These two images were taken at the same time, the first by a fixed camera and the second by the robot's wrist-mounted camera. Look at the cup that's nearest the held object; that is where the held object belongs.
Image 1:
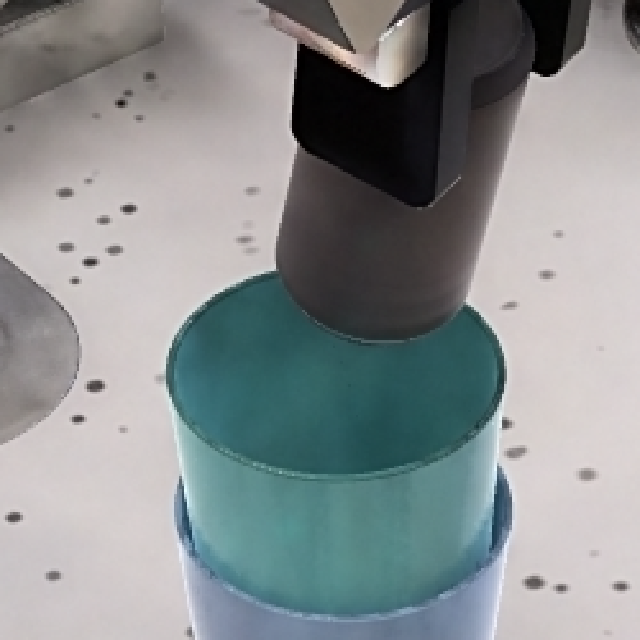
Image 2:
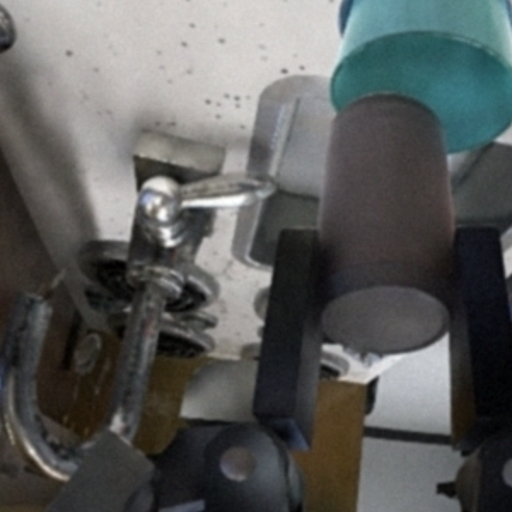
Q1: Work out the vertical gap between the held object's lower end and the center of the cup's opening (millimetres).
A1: 10

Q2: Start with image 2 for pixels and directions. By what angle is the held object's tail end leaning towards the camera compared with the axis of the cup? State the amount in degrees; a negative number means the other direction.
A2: 14

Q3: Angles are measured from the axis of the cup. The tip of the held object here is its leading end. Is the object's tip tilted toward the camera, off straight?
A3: No.

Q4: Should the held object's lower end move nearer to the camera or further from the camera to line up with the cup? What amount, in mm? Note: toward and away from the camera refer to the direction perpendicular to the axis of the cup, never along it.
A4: 1 mm nearer

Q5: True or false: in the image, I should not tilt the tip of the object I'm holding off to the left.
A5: True

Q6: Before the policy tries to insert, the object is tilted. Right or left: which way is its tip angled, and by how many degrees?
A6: Left, 4 degrees

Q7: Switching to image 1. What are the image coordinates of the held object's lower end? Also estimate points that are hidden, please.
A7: (369, 281)

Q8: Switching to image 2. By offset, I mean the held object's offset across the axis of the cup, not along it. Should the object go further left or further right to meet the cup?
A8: right

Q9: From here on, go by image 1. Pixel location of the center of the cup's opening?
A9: (336, 369)

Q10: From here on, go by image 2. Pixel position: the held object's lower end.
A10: (386, 130)

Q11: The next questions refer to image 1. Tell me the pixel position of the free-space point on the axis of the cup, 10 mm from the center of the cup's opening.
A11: (336, 313)

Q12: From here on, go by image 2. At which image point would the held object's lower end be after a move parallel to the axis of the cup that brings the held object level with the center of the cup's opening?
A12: (389, 99)

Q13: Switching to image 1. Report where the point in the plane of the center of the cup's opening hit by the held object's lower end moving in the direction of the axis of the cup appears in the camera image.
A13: (369, 334)

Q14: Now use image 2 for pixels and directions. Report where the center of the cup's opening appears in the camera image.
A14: (425, 100)

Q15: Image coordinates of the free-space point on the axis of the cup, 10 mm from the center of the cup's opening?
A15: (424, 133)

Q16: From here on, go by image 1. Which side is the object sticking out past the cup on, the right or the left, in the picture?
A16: right

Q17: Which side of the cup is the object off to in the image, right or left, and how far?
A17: Right, 5 mm
